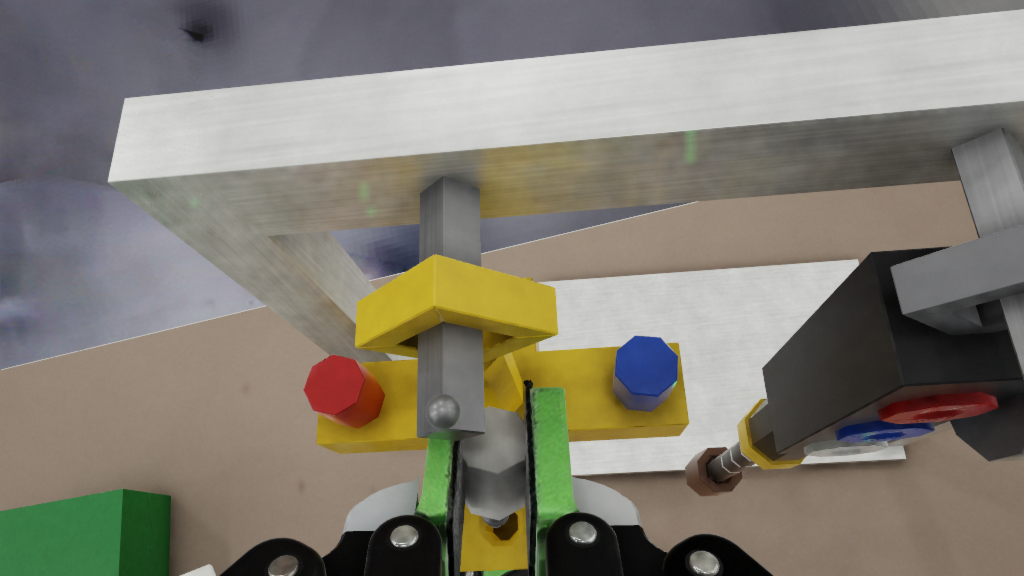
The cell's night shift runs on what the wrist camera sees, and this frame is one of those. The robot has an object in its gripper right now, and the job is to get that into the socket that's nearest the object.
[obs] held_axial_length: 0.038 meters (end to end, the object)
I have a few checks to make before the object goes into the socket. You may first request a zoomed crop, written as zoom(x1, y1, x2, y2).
zoom(440, 456, 560, 576)
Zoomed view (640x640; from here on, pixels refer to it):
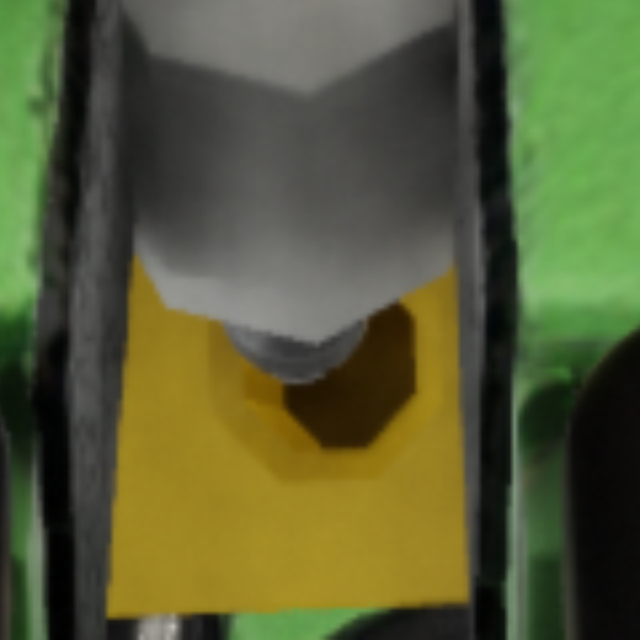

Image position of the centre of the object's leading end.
[296, 347]

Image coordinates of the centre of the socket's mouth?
[325, 356]

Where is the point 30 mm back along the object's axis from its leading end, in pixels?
[287, 9]

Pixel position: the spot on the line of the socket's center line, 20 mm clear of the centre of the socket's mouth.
[275, 337]

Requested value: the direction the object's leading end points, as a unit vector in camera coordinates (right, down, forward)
[0.00, 0.71, 0.70]

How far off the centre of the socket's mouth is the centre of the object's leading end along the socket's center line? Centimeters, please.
Can't tell exactly from nearly end-on: roughly 0.40 to 2.50 cm. A side view would settle it.

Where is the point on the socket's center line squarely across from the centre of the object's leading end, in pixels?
[287, 341]

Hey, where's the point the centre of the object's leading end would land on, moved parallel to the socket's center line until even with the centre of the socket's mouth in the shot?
[334, 361]

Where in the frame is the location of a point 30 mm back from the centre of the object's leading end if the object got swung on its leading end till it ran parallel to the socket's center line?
[203, 312]

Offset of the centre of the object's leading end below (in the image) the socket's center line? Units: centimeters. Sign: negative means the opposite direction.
0.03

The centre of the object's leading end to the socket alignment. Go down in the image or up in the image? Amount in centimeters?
up, 0.03 cm

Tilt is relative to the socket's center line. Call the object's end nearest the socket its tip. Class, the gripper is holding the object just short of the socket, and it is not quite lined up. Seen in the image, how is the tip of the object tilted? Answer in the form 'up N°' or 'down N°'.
down 24°

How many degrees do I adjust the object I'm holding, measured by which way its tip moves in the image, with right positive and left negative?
6°

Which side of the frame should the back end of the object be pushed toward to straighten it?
Left
